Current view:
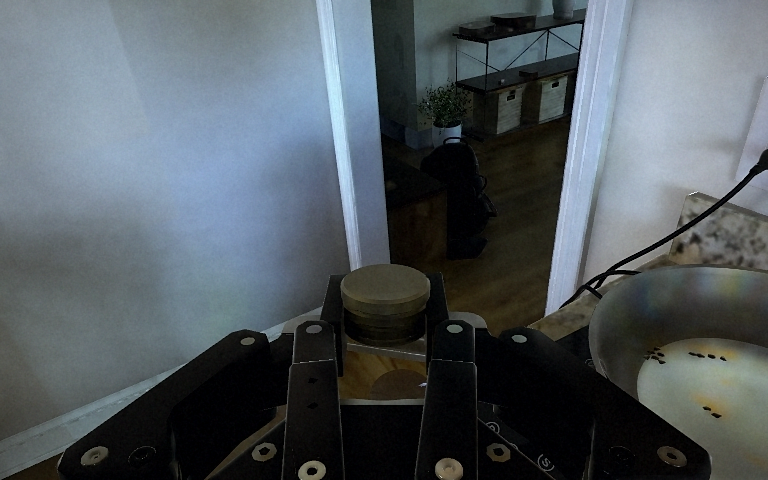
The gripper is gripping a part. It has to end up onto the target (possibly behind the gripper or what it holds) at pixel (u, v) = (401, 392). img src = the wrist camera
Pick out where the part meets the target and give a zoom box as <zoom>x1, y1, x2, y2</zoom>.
<zoom>260, 220, 480, 440</zoom>
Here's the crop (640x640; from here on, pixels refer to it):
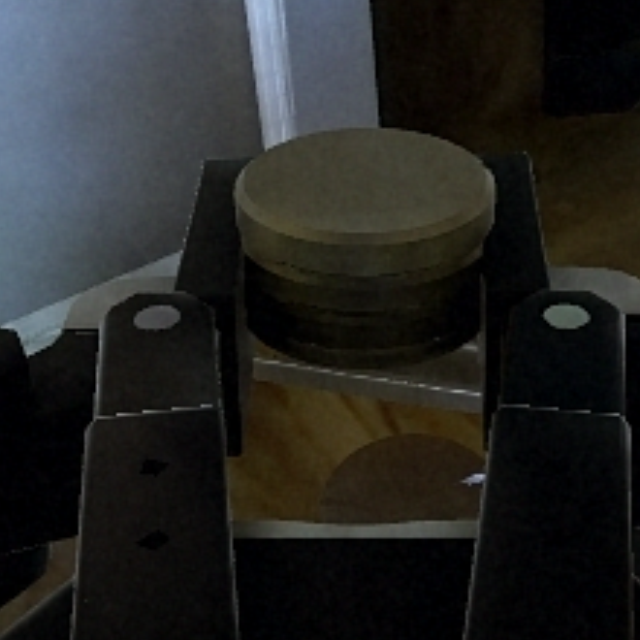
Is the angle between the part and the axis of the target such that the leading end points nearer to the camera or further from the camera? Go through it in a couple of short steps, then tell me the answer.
If it were straight, the part would be seen about 49° from end-on
It's seen about 60° from end-on
Its upper end leans 60 - 49 = 11° further from the camera, so its leading end points nearer to the camera
=> nearer
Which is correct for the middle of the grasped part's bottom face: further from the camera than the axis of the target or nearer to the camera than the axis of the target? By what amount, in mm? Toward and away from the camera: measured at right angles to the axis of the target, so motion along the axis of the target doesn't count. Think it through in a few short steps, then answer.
Leading end at (366, 301), target at (411, 502)
Gap along the axis ≈ 36.1 mm
Pushed straight on, it lands at (383, 501)
Its miss has a component of 3.1 px further from the camera
Scale that way ≈ 5.83 px/mm
Offset = 3.1 / 5.83 = 0.5 mm
=> further, 0.5 mm
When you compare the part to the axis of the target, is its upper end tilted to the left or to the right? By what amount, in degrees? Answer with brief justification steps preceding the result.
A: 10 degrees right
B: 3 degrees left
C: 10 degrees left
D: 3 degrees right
Leading end at (366, 301)
10 mm back along its center line: (365, 228)
If it were straight, that would be at (360, 237)
The difference has a component of 5.2 px to the right
At about 8.36 px/mm, that's 5.2 / 8.36 = 0.6 mm
Its upper end leans asin(0.6 / 10) = 3° that way, so its leading end points to the left
=> D
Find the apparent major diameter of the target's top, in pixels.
183 px
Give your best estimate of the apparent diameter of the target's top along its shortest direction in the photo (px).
145 px
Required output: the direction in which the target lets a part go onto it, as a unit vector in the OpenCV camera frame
[0.07, 0.85, 0.53]
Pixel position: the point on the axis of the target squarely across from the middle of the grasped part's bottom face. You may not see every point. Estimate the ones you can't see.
(397, 301)
